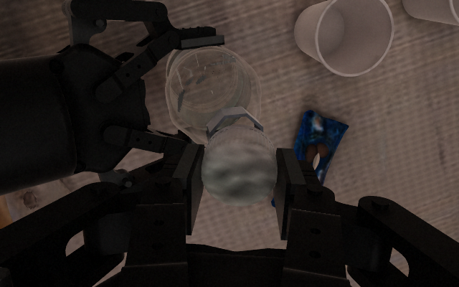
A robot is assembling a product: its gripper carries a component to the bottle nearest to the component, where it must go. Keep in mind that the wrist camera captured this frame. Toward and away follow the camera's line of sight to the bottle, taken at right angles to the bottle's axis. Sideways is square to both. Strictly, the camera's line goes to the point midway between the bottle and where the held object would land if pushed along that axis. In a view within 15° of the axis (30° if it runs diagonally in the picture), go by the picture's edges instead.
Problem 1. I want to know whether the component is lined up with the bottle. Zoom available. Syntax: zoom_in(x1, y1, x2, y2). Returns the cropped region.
zoom_in(170, 100, 310, 240)
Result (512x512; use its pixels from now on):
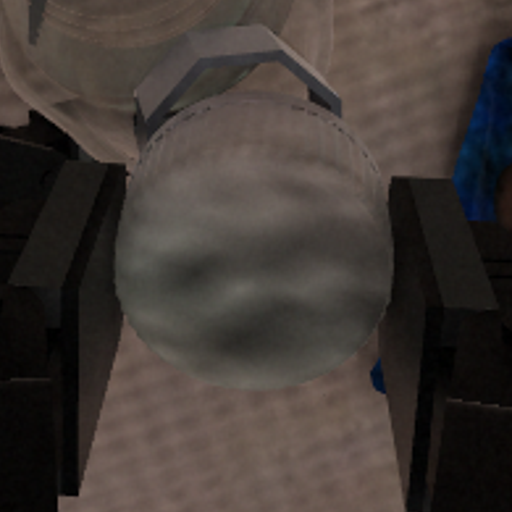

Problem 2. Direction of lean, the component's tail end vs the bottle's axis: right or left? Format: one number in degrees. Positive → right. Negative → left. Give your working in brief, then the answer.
Leading end at [256, 208]
10 mm back along its center line: [254, 249]
If it were straight, that would be at [271, 240]
The difference has a component of 19.8 px left
At about 8.71 px/mm, that's 19.8 / 8.71 = 2.3 mm
Its tail end leans asin(2.3 / 10) = 13° that way, so its leading end points right
Answer: -13

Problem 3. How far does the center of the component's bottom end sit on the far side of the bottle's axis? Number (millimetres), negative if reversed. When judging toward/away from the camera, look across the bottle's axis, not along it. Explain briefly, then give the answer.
Leading end at [256, 208], bottle at [246, 148]
Gap along the axis ≈ 4.8 mm
Pushed straight on, it lands at [249, 194]
Its miss has a component of 42.3 px to the far side
Scale that way ≈ 7.46 px/mm
Offset = 42.3 / 7.46 = 5.7 mm
Answer: 5.7
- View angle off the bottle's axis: 21°
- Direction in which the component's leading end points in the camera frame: [0.05, -0.43, 0.90]
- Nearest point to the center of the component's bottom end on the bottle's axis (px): [253, 161]
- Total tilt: 13°
